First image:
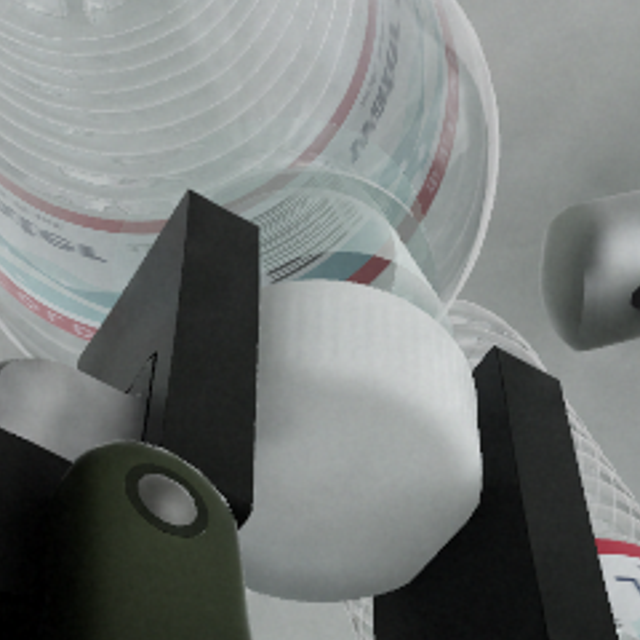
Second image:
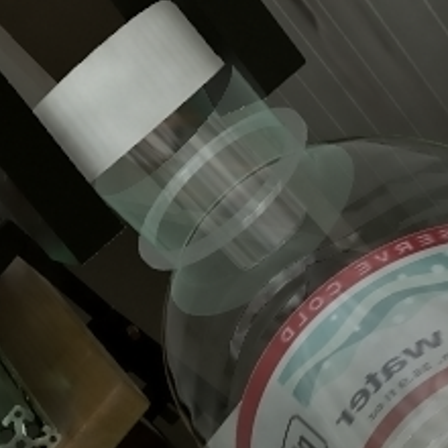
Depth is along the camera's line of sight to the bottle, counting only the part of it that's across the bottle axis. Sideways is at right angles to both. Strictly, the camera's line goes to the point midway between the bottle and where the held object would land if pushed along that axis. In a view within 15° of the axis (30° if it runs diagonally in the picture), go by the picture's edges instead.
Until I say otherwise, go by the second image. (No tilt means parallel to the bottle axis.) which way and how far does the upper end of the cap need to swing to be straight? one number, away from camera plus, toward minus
-14.9°
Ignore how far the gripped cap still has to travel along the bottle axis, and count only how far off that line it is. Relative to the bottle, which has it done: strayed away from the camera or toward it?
away
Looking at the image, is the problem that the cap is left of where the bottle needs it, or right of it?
It's left of it.
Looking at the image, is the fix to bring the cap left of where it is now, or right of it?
The fix is to bring it right.
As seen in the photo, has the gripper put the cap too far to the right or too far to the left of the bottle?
It has put it too far to the left.
